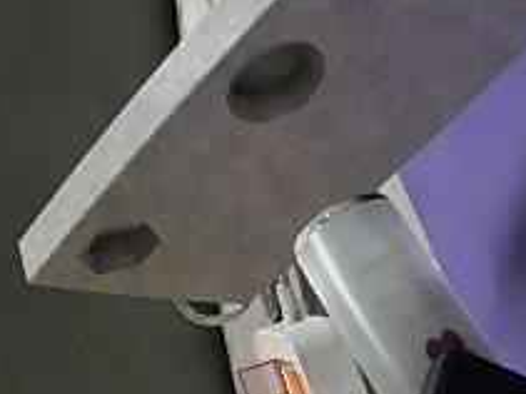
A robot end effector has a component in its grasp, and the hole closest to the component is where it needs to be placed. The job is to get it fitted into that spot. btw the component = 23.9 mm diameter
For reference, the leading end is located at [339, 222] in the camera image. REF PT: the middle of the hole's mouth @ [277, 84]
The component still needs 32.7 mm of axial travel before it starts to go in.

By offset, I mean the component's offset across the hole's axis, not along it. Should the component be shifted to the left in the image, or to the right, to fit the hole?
It should be shifted to the right.
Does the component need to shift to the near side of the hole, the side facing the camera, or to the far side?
near
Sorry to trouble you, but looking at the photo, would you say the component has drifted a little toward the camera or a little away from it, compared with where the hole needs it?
away
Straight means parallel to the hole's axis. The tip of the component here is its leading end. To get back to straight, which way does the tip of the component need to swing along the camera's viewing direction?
Away from the camera
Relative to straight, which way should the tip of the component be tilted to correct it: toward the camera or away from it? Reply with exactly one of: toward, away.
away
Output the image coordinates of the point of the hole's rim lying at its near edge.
[258, 52]
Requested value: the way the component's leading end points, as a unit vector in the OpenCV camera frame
[-0.50, -0.70, 0.51]
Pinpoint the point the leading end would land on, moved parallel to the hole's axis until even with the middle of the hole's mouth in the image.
[274, 119]
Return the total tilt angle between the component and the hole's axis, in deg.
4 degrees
